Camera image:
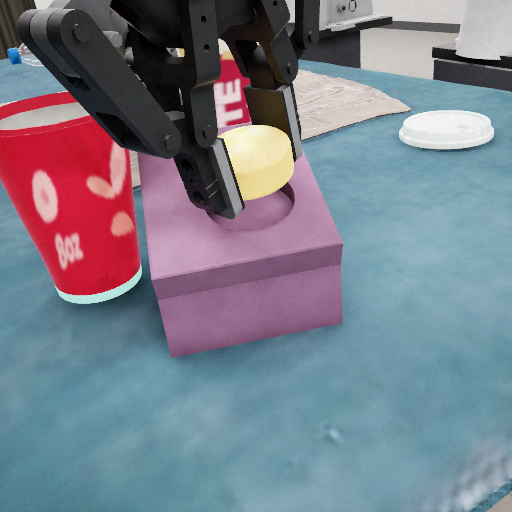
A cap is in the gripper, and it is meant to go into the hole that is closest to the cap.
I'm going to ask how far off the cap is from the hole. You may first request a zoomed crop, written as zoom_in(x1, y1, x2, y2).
zoom_in(160, 100, 330, 270)
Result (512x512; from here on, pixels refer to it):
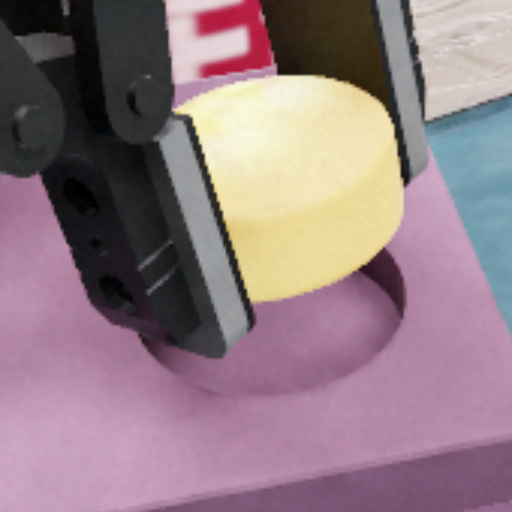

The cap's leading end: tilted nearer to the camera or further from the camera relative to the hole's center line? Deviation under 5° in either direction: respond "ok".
nearer

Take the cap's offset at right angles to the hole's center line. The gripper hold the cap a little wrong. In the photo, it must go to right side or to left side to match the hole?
Left side

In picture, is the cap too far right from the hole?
Yes

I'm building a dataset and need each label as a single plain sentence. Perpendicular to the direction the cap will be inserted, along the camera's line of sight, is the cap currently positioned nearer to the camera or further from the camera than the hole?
It is positioned nearer to the camera.

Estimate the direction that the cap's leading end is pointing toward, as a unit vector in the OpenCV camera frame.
[0.17, 0.72, 0.67]

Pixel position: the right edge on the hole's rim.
[405, 288]

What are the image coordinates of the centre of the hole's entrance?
[269, 297]

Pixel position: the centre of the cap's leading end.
[279, 232]

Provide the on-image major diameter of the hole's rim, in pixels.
274 px

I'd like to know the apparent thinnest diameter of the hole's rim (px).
188 px

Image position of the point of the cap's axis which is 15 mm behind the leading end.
[261, 148]

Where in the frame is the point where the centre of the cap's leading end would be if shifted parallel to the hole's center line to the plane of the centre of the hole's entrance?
[283, 306]

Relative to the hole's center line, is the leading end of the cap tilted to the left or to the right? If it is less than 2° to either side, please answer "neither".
right

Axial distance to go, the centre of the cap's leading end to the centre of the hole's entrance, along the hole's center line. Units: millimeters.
16 mm

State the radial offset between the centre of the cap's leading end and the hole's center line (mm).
3 mm
